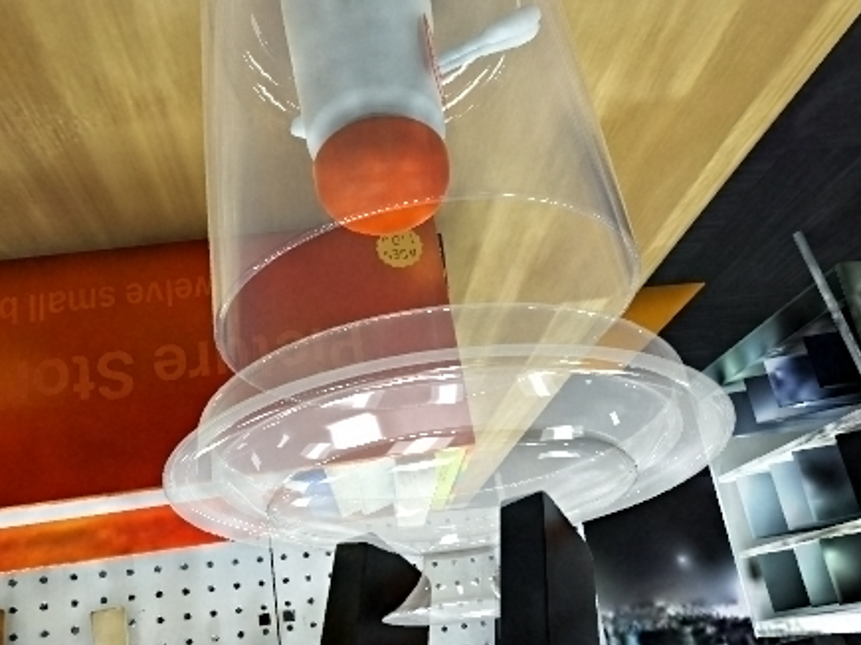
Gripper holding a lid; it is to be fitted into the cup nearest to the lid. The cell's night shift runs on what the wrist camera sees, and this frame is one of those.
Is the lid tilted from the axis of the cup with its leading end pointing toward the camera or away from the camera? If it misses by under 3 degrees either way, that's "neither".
Away
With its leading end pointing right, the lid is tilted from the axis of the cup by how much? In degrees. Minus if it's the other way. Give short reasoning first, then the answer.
Leading end at (442, 431)
30 mm back along its center line: (463, 597)
If it were straight, that would be at (471, 598)
The difference has a component of 7.4 px left
At about 5.96 px/mm, that's 7.4 / 5.96 = 1.2 mm
Its rear end leans asin(1.2 / 30) = 2° that way, so its leading end points right
Final answer: 2
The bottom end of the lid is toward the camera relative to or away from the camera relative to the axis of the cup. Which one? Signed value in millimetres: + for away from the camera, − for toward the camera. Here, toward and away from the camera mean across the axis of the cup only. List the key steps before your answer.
Leading end at (442, 431), cup at (430, 332)
Gap along the axis ≈ 28.3 mm
Pushed straight in, it lands at (418, 292)
Its miss has a component of 40.7 px toward the camera
Scale that way ≈ 2.35 px/mm
Offset = 40.7 / 2.35 = 17.3 mm
Final answer: -17.3
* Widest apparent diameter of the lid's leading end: 490 px
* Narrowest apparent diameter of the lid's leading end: 193 px
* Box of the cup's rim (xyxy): [227, 200, 633, 407]
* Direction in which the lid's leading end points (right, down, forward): [-0.11, -0.94, 0.32]
